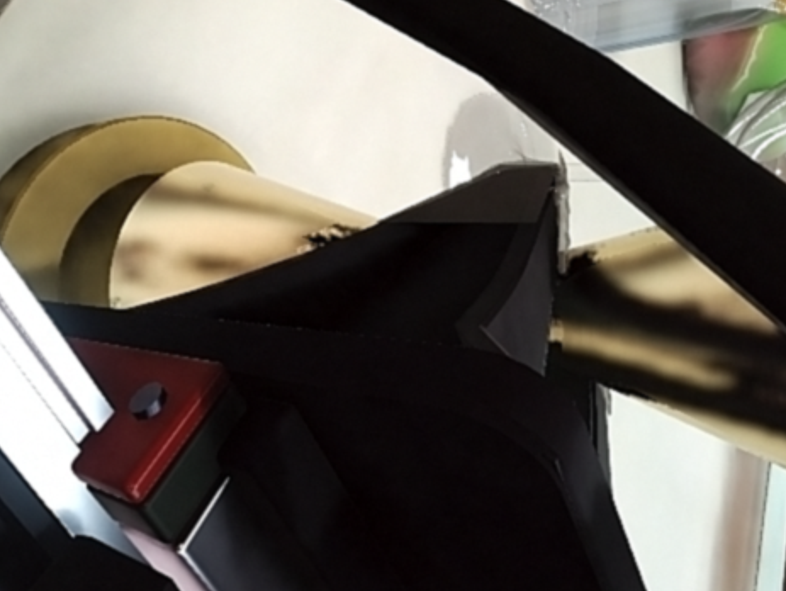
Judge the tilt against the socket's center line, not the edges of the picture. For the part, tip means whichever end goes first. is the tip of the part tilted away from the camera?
no
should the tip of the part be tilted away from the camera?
yes
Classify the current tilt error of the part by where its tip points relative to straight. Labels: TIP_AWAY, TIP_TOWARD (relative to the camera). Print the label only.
TIP_TOWARD
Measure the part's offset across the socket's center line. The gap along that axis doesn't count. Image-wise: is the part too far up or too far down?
Too far up
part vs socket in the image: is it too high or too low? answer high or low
high
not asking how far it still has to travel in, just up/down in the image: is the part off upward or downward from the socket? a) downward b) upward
b
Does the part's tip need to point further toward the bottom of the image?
No
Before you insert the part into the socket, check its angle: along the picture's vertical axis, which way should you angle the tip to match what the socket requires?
Up
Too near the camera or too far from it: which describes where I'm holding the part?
Too near the camera.
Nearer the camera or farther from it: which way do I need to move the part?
Farther from it.
